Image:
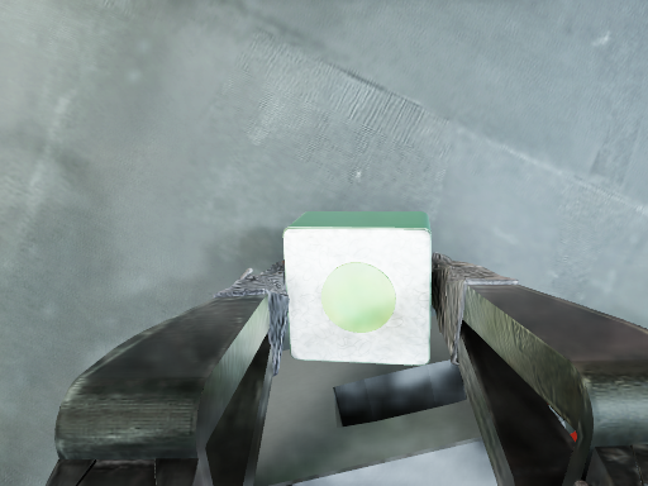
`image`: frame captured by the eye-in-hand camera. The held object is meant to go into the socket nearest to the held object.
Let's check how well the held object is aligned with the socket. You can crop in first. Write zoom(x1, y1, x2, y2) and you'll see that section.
zoom(180, 126, 540, 486)
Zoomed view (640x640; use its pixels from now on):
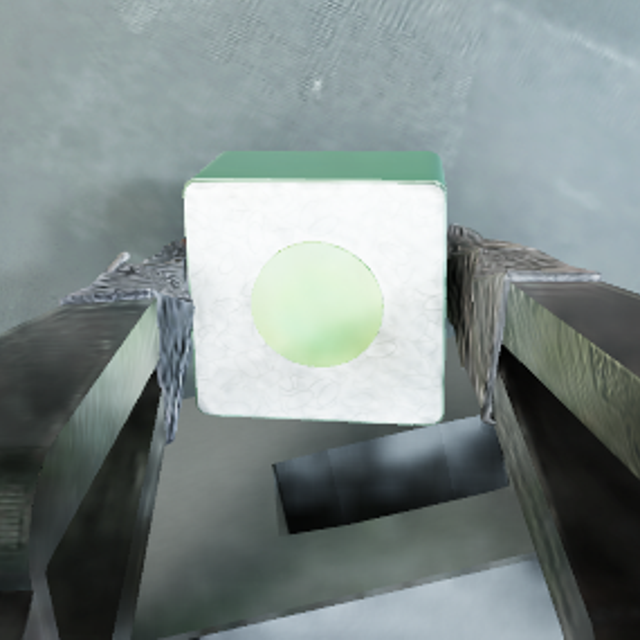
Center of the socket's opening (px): [397, 470]
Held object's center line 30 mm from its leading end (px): [320, 209]
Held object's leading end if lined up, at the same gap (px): [379, 385]
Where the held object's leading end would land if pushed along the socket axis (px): [343, 472]
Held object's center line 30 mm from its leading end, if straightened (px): [284, 210]
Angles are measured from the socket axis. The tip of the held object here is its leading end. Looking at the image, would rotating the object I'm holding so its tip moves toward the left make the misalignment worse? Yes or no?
Yes
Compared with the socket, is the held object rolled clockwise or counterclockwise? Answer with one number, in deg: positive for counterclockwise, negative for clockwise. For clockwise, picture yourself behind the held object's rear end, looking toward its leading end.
-13.1
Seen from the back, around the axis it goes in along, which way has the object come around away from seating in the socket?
Clockwise
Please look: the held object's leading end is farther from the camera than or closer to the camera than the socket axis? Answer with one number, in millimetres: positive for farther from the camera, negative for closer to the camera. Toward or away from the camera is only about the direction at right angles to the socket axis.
3.0
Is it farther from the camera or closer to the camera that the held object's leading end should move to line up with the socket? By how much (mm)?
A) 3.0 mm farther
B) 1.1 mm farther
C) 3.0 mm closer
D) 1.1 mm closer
C
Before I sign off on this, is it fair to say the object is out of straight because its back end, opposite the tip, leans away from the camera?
No
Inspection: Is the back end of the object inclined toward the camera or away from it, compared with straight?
The back end is inclined 4.2° toward the camera.
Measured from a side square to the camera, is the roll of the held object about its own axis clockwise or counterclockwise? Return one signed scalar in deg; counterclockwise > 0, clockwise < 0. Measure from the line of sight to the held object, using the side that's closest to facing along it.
-6.7
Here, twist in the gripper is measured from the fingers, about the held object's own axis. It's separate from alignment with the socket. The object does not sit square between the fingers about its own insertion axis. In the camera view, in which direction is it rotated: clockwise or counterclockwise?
Clockwise
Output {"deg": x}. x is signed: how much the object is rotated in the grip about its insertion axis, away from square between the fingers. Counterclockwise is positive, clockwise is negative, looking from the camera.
{"deg": -9.7}
